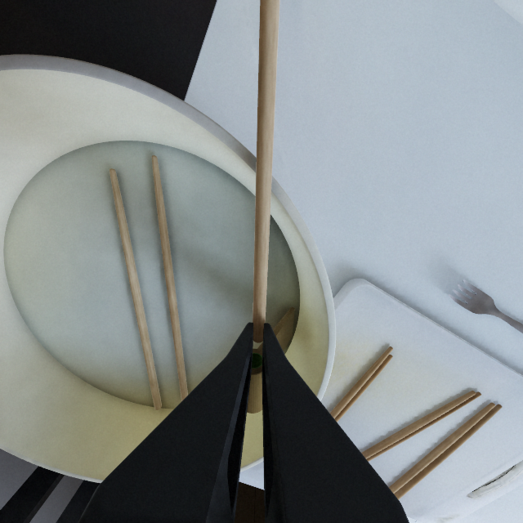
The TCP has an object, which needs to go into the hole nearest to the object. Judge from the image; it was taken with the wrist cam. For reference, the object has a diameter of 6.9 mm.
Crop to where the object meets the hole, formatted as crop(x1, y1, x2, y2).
crop(200, 280, 310, 390)
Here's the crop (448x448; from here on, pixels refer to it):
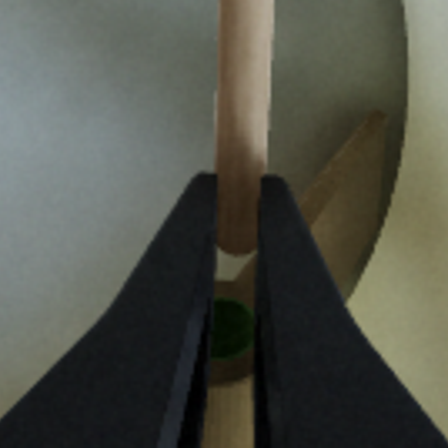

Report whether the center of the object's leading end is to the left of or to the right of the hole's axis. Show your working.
Leading end at [237, 241], hole at [218, 327]
Gap along the axis ≈ 15.1 mm
Pushed straight in, it lands at [235, 328]
Its miss has a component of 16.3 px right
Scale that way ≈ 6.92 px/mm
Offset = 16.3 / 6.92 = 2.4 mm
Final answer: right

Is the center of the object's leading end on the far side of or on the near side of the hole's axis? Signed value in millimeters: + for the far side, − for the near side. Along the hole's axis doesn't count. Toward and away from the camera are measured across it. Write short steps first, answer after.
Leading end at [237, 241], hole at [218, 327]
Gap along the axis ≈ 15.1 mm
Pushed straight in, it lands at [235, 328]
Its miss has a component of 0.7 px to the near side
Scale that way ≈ 5.59 px/mm
Offset = 0.7 / 5.59 = 0.1 mm
Final answer: -0.1
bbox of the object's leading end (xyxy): [212, 224, 262, 259]
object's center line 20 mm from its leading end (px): [241, 114]
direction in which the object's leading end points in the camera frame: [-0.03, 0.95, 0.30]
